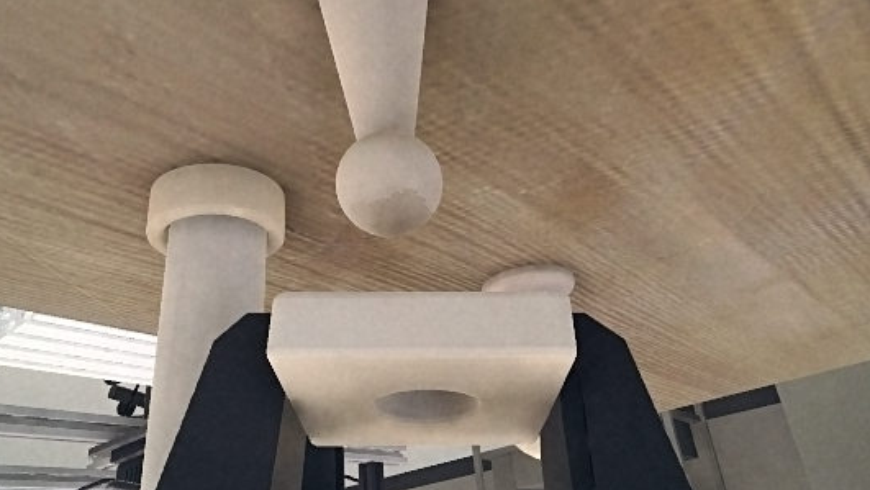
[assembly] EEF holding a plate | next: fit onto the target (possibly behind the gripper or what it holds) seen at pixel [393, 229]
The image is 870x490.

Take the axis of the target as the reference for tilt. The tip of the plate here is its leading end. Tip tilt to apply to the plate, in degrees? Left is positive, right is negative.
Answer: +5.2°
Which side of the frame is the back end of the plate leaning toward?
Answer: Left
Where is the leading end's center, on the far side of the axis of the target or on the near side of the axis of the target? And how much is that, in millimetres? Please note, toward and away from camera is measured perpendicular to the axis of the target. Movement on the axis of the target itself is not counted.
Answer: 4 mm to the far side
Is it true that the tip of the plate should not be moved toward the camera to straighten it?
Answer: No
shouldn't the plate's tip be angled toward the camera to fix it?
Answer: yes
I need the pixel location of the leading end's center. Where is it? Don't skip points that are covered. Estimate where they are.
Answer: (423,349)
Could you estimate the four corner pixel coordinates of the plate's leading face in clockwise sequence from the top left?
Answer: (272,288), (572,286), (532,392), (315,395)
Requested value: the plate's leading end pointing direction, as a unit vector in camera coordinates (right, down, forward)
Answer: [-0.02, -0.83, 0.55]
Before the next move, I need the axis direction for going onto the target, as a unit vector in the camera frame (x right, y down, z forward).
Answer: [-0.11, -0.87, 0.48]
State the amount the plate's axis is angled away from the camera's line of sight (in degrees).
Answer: 67.7
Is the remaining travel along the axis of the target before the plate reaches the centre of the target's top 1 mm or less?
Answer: No
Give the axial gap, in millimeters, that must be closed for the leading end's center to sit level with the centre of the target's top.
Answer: 22 mm
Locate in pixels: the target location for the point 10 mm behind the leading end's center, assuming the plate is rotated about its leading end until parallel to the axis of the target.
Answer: (429,408)
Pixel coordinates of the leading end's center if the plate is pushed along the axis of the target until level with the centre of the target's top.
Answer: (412,238)
